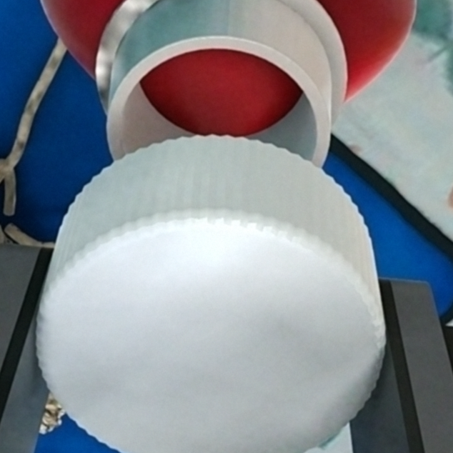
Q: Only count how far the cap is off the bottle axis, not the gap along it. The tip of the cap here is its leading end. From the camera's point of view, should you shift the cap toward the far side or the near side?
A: The near side

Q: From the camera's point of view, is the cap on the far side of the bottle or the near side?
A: The far side

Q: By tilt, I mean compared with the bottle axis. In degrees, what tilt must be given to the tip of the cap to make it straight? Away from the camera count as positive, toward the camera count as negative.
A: -2°

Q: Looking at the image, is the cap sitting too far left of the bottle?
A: No
